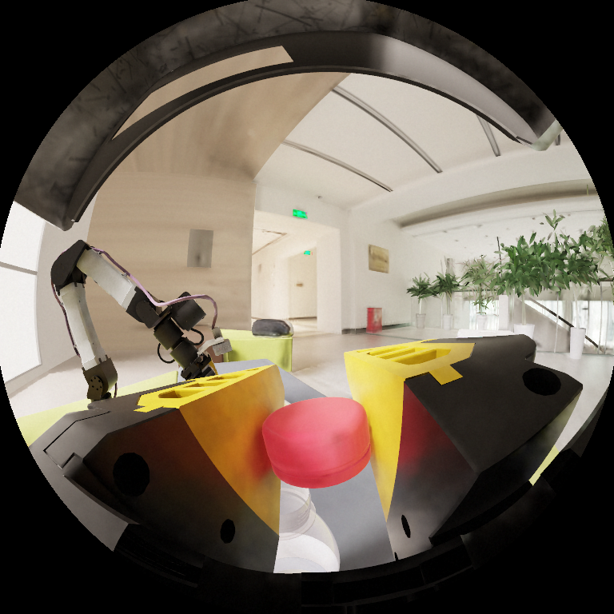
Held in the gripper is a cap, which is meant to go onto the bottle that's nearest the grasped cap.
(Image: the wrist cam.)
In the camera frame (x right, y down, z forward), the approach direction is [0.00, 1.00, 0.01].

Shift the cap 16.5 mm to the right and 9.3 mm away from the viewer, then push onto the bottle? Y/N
No. That move goes the wrong way. Tilt the cap's back end 9 degrees to the right and 8 degrees toward the viewer, pivoting on its lower end. Move the cap 16.5 mm to the left and 9.3 mm away from the viewer. Then guide it straight on.

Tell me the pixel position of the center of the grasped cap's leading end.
(321, 457)

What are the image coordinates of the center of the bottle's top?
(276, 495)

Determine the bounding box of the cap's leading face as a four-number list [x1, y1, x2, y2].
[272, 434, 371, 489]

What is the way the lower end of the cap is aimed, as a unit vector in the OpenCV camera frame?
[0.17, 0.98, -0.10]

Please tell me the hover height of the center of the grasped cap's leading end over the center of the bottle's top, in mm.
30.9

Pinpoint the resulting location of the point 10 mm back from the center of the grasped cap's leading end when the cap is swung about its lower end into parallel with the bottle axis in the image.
(322, 433)

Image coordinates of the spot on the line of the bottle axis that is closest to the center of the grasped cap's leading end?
(270, 442)

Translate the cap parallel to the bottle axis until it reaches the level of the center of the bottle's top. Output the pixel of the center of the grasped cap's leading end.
(319, 510)
